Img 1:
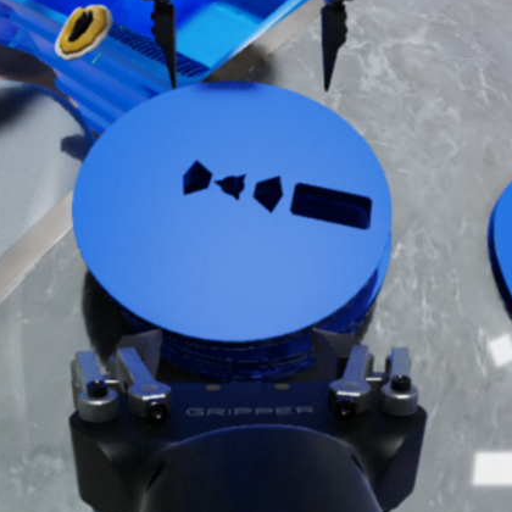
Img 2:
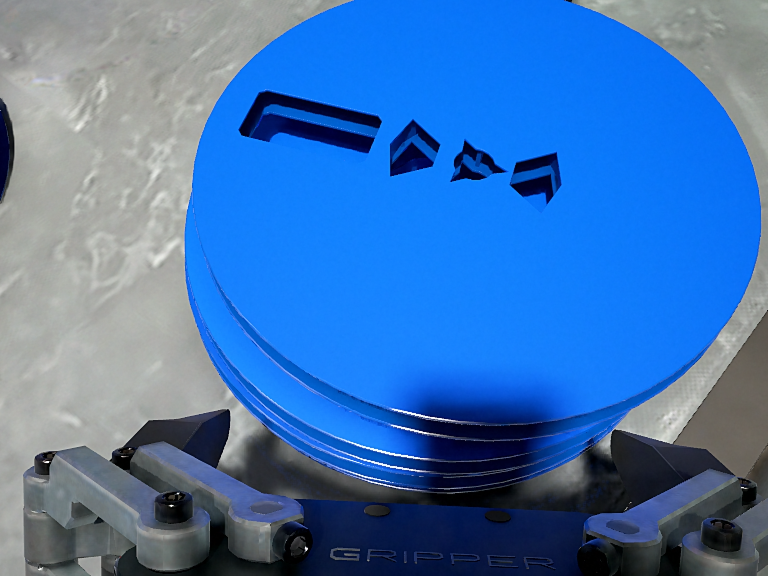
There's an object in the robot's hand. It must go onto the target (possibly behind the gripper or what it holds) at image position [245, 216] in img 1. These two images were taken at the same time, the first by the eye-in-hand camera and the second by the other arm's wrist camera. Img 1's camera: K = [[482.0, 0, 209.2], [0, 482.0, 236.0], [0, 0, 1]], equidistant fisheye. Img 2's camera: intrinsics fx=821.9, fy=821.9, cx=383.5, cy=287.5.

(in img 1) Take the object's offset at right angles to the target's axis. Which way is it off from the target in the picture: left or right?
Left
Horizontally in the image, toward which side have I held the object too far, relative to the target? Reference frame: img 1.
The left.
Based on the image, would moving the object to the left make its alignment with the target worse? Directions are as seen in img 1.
Yes
